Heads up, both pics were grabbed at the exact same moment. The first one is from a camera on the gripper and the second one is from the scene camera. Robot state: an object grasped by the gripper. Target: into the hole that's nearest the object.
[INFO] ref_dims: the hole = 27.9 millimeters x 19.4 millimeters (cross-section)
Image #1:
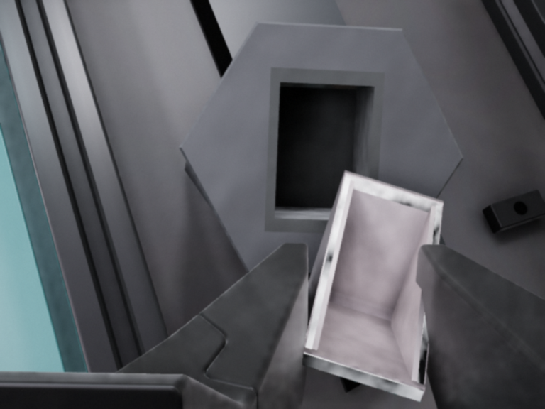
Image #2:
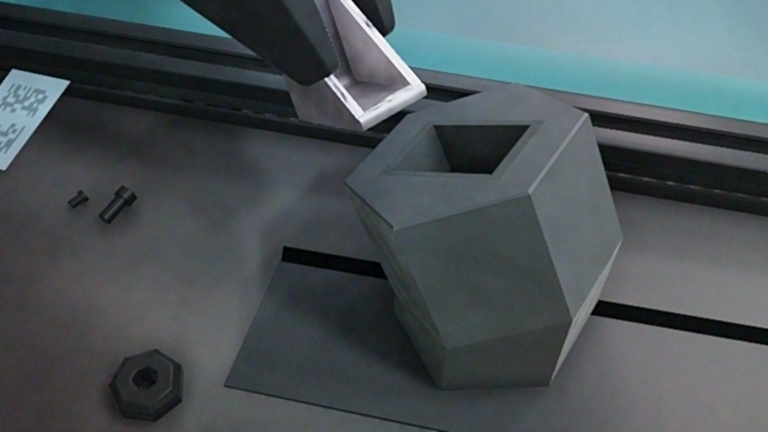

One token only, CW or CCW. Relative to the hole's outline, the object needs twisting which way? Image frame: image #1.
CCW

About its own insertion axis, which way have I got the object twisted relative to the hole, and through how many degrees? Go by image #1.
Clockwise, through 15 degrees.

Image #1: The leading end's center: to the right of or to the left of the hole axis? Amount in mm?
right, 6.4 mm

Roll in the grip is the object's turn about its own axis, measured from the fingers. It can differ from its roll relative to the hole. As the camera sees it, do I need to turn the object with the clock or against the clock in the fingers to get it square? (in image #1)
against

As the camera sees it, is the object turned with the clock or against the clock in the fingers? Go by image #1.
with

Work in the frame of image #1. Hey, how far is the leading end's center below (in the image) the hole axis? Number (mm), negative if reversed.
17.9

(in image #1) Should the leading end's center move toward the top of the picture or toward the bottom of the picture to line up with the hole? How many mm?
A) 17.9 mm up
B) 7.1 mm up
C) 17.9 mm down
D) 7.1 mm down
A

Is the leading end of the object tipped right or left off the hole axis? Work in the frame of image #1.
right

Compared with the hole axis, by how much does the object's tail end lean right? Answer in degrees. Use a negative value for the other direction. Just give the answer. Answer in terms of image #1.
-7

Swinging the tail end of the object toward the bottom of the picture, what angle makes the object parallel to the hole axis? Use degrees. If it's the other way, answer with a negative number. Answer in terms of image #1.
0

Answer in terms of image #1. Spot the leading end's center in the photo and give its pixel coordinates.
(369, 253)

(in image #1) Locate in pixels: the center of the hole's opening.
(324, 152)

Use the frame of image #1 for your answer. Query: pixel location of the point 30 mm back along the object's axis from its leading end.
(388, 299)

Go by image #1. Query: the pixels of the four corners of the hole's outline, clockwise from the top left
(280, 82), (374, 86), (366, 221), (274, 218)

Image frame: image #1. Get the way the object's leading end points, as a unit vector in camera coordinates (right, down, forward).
[0.06, -0.14, 0.99]

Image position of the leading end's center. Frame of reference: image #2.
(361, 108)

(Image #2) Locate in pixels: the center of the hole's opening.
(460, 148)

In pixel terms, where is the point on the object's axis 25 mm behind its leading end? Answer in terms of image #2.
(326, 4)

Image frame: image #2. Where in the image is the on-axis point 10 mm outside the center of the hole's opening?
(446, 111)

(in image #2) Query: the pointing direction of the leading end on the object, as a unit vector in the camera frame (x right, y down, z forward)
[0.29, 0.86, 0.42]

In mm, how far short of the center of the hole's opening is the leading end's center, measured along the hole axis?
15.7 mm

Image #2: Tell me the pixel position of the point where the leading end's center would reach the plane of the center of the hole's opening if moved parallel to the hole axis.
(385, 163)

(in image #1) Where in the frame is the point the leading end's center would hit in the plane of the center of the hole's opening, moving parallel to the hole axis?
(353, 237)
